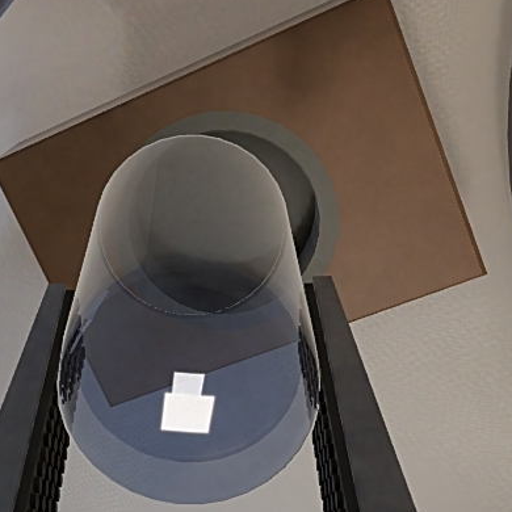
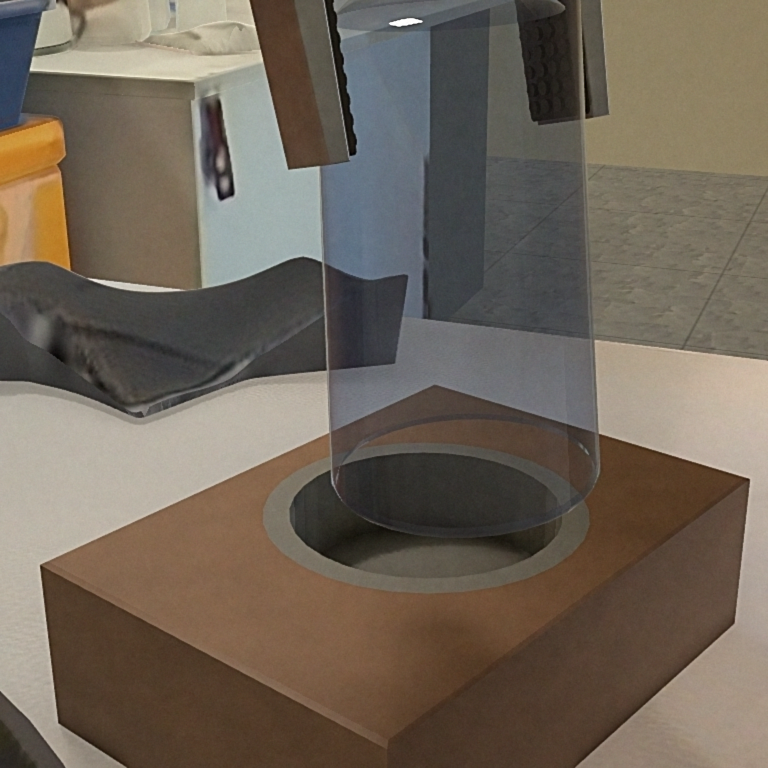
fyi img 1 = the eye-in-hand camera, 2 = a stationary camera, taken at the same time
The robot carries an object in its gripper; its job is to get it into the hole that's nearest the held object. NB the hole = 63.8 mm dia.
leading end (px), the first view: (191, 229)
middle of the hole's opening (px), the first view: (222, 225)
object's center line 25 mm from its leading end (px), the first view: (190, 252)
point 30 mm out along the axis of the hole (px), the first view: (219, 251)
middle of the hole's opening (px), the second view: (425, 509)
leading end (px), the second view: (464, 473)
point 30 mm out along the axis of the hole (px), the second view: (426, 390)
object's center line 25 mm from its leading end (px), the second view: (460, 375)
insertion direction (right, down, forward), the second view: [0.01, 0.93, 0.37]
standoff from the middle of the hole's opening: 7 mm
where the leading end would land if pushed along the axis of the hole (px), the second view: (464, 501)
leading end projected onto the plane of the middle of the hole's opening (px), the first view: (192, 223)

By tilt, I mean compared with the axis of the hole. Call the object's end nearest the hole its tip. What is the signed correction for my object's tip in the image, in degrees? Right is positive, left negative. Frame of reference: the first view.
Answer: 3°

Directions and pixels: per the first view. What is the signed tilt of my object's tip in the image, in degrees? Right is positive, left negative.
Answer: -3°

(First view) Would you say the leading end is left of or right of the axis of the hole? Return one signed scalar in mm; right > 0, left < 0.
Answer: -10

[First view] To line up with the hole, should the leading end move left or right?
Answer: right

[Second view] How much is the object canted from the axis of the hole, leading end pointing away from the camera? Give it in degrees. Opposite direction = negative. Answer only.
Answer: 1
